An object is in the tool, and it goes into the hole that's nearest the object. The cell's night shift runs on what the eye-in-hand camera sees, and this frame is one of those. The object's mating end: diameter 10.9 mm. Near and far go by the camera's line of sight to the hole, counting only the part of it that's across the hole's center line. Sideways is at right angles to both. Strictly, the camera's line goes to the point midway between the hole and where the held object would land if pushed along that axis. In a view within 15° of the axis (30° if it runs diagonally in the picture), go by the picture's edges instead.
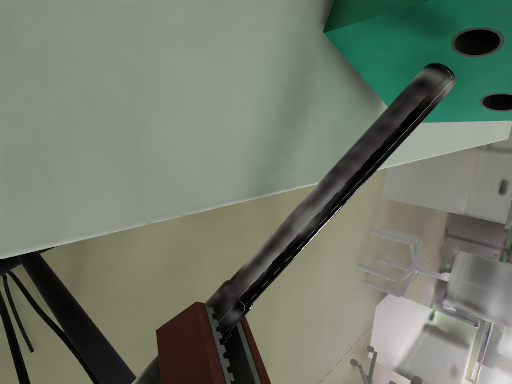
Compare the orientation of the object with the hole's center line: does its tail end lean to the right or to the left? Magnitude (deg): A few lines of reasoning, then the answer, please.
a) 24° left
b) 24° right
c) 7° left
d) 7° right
Leading end at (442, 73)
50 mm back along its center line: (333, 191)
If it were straight, that would be at (394, 223)
The difference has a component of 68.5 px to the left
At about 3.36 px/mm, that's 68.5 / 3.36 = 20.4 mm
Its tail end leans asin(20.4 / 50) = 24° that way, so its leading end points to the right
Answer: a
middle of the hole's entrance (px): (476, 42)
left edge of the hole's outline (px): (454, 41)
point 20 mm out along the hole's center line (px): (458, 102)
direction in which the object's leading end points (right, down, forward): [0.66, -0.74, -0.09]
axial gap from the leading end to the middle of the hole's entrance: 10.6 mm
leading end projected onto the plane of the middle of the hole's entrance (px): (452, 43)
